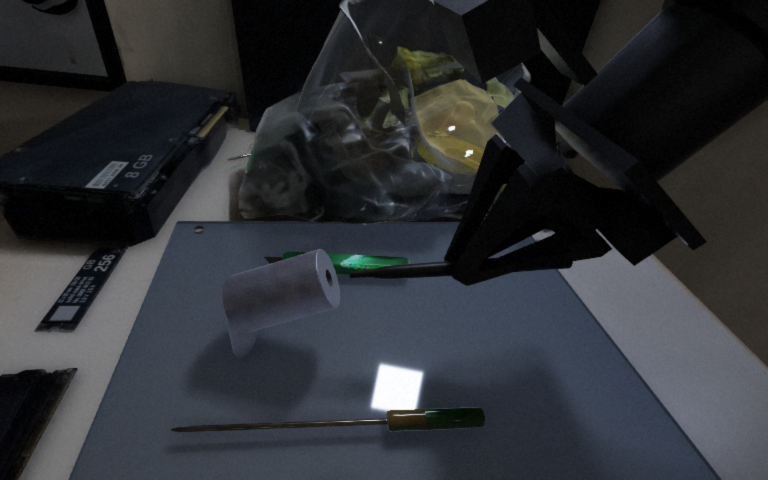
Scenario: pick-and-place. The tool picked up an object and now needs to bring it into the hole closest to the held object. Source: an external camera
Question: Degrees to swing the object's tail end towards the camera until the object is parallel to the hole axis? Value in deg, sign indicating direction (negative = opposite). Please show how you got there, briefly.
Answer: If it were straight, the object would be seen about 77° from end-on
It's seen about 90° from end-on
Its tail end leans 90 - 77 = 13° farther from the camera, so its leading end points closer to the camera
Answer: 13
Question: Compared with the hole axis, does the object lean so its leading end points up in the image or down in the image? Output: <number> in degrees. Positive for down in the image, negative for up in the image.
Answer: -12
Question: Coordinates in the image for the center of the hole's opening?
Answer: [329, 278]
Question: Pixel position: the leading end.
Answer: [349, 275]
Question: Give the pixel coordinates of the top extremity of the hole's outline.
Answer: [326, 269]
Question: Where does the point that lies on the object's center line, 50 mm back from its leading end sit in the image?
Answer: [432, 269]
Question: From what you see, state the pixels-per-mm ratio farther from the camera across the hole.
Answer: 0.5
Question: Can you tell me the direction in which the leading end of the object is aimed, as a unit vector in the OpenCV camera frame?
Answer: [-0.99, 0.05, -0.10]
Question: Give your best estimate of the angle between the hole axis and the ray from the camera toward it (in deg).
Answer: 74°
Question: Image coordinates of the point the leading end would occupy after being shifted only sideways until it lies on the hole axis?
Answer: [349, 272]
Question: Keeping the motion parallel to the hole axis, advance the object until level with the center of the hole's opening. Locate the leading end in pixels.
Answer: [329, 280]
